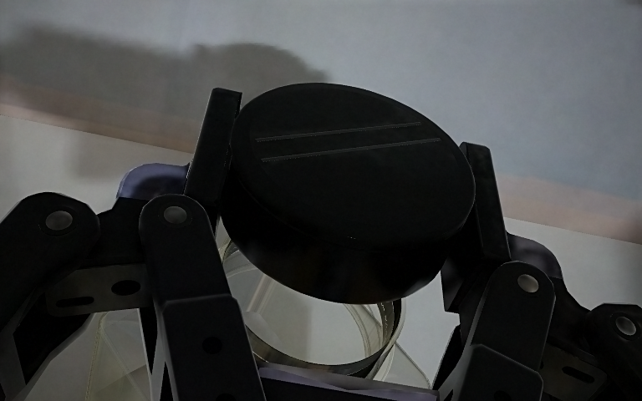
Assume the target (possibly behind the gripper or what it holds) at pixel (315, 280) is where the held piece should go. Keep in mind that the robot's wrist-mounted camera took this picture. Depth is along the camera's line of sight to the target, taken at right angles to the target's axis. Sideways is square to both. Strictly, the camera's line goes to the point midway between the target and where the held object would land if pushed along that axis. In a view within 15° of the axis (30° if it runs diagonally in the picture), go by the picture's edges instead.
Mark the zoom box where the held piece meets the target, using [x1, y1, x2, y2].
[200, 11, 590, 401]
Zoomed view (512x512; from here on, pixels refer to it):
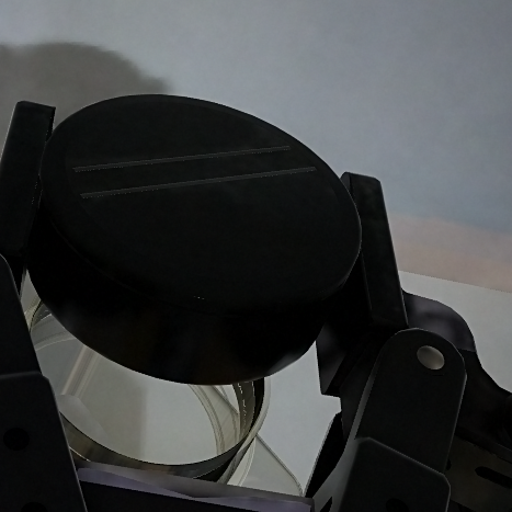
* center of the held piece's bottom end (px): (177, 267)
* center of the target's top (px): (151, 353)
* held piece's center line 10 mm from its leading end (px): (191, 225)
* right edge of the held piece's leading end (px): (321, 327)
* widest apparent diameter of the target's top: 263 px
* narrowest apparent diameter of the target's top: 201 px
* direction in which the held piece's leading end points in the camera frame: [-0.23, 0.74, 0.64]
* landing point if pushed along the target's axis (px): (148, 323)
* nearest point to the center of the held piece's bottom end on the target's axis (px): (181, 297)
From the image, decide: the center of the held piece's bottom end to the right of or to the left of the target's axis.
left
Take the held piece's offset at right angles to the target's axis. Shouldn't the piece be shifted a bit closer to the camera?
Yes
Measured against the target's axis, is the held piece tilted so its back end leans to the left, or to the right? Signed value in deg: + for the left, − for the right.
7
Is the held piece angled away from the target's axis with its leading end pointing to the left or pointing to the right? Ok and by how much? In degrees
7° right
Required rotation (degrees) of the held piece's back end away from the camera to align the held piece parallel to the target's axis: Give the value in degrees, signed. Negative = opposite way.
-2
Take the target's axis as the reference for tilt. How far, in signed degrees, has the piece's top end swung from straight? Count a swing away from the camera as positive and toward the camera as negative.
+2°
